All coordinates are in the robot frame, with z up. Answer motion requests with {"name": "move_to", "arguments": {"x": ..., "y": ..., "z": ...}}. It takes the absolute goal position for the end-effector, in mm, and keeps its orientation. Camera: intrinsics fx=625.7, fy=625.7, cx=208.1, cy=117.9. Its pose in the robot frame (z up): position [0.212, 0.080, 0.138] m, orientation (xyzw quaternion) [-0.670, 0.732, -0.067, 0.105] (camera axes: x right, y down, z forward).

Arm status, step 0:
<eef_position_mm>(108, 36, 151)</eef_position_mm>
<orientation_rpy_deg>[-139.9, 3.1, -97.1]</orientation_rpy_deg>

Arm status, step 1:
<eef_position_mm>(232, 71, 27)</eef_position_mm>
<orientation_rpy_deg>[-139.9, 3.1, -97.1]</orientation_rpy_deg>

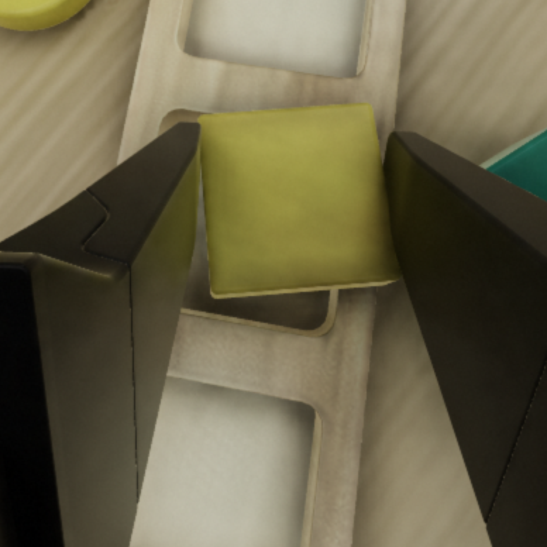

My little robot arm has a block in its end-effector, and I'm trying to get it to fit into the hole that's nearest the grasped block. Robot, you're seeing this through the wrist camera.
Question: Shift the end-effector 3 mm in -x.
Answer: {"name": "move_to", "arguments": {"x": 229, "y": 71, "z": 27}}
